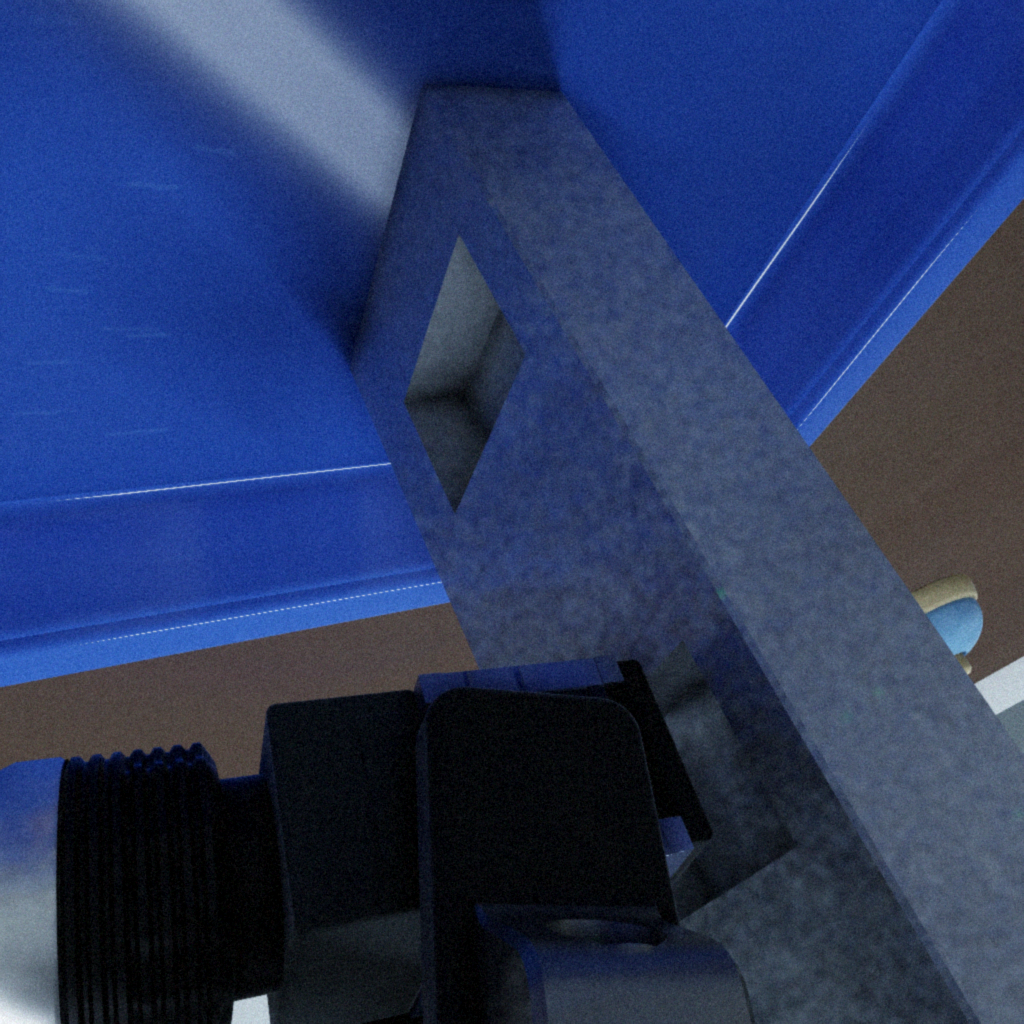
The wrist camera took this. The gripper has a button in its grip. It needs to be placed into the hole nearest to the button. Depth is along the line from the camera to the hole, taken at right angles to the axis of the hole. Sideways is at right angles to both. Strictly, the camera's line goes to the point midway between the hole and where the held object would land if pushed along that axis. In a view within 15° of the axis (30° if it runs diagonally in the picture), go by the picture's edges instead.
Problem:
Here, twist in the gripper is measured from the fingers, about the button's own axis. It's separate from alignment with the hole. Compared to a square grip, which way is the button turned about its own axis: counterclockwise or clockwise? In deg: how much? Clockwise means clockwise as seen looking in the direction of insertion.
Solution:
Counterclockwise, 1°
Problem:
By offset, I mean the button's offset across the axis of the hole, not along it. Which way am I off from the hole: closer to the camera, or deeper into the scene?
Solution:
Deeper into the scene.
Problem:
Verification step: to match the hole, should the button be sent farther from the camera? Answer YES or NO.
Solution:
NO
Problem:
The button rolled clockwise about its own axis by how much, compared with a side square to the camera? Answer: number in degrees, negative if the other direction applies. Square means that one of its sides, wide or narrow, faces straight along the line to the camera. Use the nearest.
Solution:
-23
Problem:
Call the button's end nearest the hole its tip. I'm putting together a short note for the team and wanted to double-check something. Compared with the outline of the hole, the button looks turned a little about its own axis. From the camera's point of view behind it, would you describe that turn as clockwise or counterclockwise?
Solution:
Counterclockwise
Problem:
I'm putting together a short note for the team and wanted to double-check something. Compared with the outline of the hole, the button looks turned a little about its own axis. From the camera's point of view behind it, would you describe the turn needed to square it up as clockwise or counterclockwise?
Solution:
Clockwise
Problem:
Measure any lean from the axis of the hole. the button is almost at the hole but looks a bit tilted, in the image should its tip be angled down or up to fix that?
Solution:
its tip should be angled up.
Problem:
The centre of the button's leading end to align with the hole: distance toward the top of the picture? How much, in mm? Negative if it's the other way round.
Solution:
0.3
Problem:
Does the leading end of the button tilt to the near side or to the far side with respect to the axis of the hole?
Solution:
Near side
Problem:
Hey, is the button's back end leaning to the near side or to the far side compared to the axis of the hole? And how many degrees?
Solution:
Far side, 4°
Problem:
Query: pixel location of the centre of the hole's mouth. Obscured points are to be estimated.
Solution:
[665, 800]
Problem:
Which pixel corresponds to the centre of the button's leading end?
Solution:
[624, 817]
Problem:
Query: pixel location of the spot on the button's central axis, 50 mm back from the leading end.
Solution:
[178, 893]
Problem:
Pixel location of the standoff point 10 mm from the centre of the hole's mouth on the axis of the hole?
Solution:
[595, 825]
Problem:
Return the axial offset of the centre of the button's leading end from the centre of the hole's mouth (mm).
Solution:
4.6 mm
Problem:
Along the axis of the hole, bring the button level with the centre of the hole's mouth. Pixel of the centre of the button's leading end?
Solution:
[655, 806]
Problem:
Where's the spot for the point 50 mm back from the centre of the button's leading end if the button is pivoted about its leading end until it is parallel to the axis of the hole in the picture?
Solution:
[192, 975]
